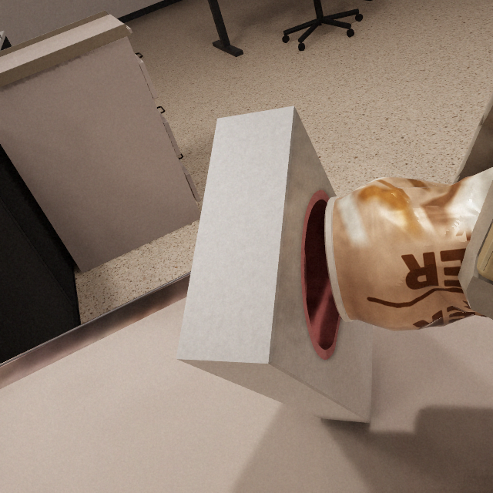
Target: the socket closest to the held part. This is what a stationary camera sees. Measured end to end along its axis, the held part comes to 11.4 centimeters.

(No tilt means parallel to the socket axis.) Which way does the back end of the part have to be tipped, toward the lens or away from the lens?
Toward the lens
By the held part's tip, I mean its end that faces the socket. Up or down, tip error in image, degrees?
Down 4°
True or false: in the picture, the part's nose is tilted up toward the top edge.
False
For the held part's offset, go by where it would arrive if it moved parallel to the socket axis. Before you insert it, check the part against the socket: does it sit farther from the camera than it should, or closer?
Farther
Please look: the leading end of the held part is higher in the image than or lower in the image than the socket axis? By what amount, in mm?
higher, 6 mm
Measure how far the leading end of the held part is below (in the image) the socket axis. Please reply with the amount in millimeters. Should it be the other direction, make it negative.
-6
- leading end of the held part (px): (339, 259)
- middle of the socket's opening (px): (325, 273)
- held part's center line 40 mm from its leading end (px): (435, 248)
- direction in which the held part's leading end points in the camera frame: [-0.93, 0.12, 0.36]
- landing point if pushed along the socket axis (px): (327, 259)
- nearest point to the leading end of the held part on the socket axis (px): (336, 273)
